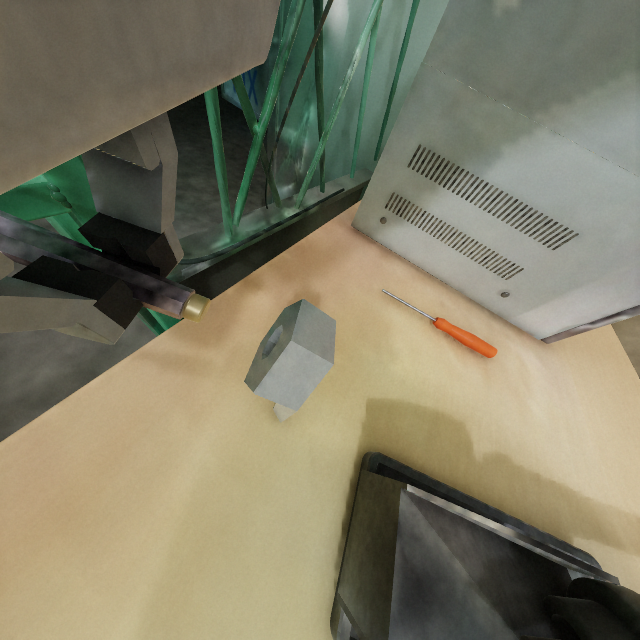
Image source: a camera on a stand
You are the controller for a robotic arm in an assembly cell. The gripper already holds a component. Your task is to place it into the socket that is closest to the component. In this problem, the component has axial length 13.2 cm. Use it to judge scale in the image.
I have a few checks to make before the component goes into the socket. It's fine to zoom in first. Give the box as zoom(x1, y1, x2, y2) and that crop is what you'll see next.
zoom(40, 200, 300, 460)
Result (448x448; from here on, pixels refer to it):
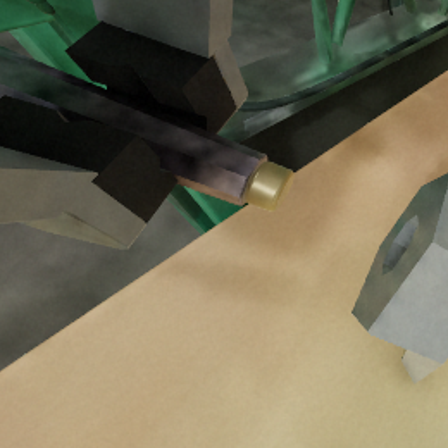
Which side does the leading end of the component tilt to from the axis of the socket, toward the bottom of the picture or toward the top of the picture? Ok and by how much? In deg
up, 8 degrees
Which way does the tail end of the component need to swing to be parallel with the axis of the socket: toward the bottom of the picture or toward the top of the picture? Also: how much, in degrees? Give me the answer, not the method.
up, 8 degrees
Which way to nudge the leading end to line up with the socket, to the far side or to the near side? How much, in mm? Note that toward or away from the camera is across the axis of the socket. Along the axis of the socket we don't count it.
near side, 6 mm
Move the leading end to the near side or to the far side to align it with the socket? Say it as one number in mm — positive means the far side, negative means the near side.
-6
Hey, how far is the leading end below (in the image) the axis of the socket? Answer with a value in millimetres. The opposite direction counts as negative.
2
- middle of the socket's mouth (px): (399, 244)
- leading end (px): (285, 192)
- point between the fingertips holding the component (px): (160, 158)
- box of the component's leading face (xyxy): [274, 171, 295, 213]
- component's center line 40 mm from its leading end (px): (44, 100)
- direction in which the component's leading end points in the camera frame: [0.85, 0.39, 0.36]
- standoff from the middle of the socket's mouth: 26 mm
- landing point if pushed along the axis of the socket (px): (391, 247)
